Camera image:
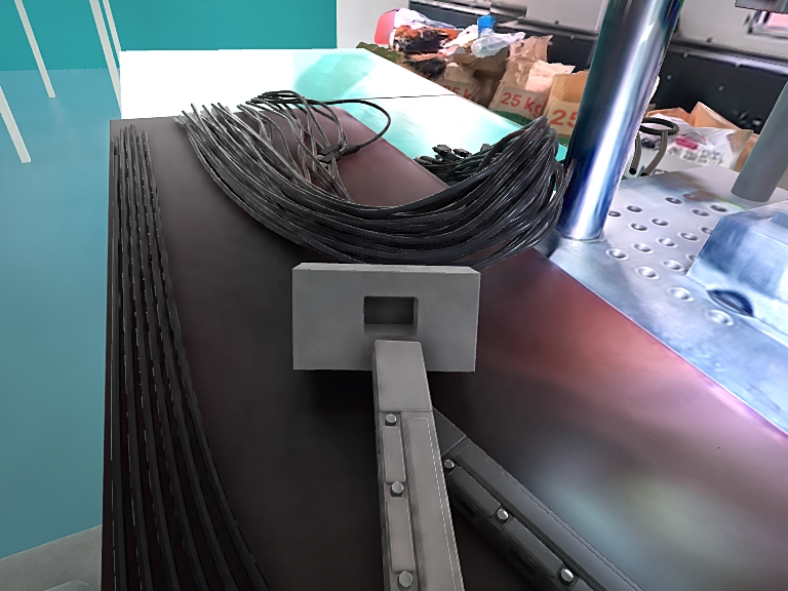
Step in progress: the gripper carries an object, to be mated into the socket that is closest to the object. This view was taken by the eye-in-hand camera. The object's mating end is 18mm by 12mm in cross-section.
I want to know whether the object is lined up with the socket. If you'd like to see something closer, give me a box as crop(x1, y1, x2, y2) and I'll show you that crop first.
crop(260, 270, 520, 530)
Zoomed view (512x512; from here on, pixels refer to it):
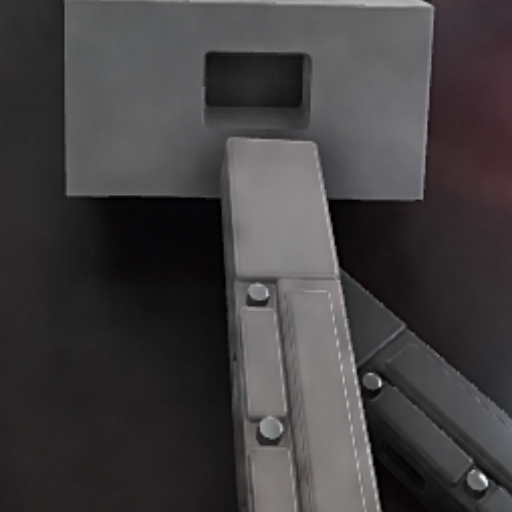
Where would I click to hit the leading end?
[267, 158]
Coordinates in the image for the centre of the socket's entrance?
[256, 90]
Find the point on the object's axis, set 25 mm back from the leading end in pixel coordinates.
[279, 260]
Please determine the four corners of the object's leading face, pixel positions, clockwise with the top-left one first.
[225, 134], [317, 138], [307, 181], [218, 177]
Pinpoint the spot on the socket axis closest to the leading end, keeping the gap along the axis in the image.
[257, 94]
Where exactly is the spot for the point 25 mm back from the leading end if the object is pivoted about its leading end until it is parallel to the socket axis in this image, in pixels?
[274, 200]
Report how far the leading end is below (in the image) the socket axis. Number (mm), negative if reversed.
13.0
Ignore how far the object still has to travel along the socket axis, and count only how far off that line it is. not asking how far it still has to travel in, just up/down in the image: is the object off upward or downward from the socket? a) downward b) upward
a
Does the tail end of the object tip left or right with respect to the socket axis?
Right
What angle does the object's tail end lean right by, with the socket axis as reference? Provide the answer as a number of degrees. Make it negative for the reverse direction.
2.5
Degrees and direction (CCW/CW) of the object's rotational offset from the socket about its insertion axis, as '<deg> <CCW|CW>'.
4.9 CW
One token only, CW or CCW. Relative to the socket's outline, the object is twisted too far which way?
CW
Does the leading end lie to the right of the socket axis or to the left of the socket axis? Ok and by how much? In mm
Right, 2.0 mm
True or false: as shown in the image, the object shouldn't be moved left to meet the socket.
False
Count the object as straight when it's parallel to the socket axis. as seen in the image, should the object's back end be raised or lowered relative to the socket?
it should be raised.
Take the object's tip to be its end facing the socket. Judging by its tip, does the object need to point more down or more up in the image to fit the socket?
down
